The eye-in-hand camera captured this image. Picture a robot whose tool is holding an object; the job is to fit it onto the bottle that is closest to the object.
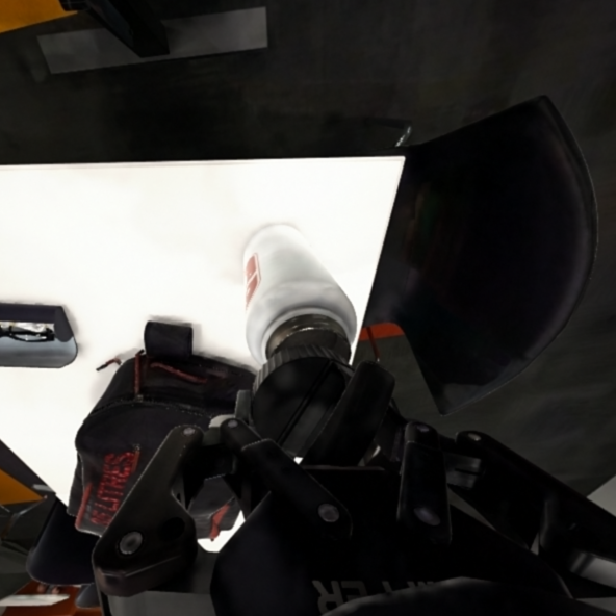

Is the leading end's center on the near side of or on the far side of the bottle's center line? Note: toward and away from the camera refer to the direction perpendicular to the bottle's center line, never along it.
Far side
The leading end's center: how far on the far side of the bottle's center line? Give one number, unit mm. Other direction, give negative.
7.5
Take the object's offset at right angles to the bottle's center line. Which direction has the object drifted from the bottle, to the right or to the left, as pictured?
It has drifted to the left.
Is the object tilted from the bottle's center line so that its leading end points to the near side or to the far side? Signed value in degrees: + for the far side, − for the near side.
17
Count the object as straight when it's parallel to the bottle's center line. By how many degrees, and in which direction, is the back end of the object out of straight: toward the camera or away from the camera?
17°, toward the camera
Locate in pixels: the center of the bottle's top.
(310, 361)
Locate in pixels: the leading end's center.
(304, 392)
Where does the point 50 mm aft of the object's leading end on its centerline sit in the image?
(321, 443)
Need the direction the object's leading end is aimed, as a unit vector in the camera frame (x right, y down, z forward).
[0.00, -0.34, 0.94]
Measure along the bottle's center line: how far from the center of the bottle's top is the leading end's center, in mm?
19.3 mm
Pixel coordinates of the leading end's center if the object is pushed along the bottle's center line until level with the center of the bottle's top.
(299, 373)
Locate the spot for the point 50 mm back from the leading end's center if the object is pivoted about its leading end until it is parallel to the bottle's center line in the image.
(322, 463)
